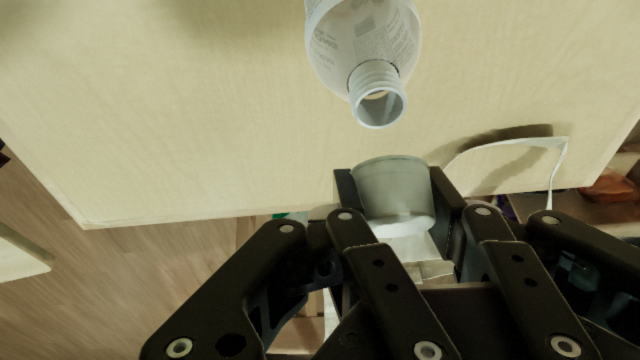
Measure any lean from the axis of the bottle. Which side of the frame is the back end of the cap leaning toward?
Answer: Left
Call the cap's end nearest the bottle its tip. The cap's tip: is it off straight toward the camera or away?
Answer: Toward, by 16°.
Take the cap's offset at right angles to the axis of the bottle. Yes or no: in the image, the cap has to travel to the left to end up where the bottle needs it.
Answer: No
